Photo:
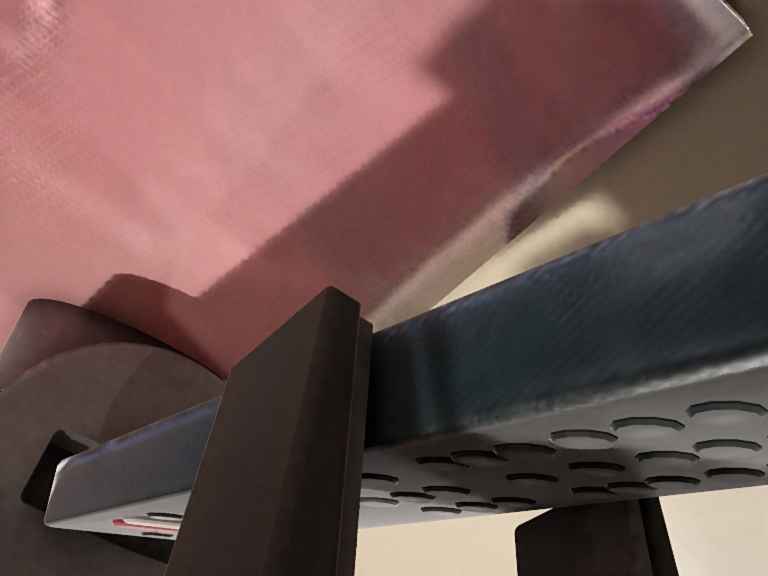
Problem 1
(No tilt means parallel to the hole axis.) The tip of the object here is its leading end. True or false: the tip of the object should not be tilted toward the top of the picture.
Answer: True
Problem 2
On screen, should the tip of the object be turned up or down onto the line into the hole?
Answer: down
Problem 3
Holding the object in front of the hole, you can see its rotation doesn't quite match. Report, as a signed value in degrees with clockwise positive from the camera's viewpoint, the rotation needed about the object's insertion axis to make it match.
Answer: +15.9 degrees
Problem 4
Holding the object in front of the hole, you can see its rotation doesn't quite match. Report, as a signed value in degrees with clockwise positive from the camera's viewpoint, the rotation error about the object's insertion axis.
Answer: -15.9 degrees
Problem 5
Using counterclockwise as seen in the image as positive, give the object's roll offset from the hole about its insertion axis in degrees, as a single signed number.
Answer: 15.9
